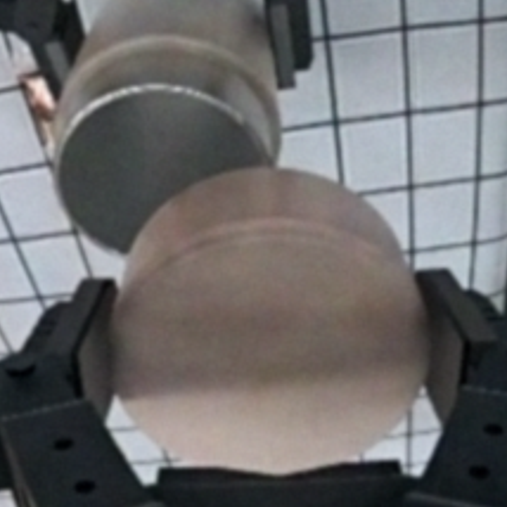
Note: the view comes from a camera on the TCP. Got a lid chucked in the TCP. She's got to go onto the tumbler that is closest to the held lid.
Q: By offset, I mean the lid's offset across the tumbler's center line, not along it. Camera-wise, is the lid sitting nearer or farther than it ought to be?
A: farther

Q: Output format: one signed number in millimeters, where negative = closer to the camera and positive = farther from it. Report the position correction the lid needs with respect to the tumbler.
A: -6.7

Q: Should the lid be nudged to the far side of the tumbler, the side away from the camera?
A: No

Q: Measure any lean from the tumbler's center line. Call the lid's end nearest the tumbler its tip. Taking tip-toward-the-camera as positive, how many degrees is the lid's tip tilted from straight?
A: -11.4 degrees

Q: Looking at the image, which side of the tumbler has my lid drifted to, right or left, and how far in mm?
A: Right, 25.6 mm
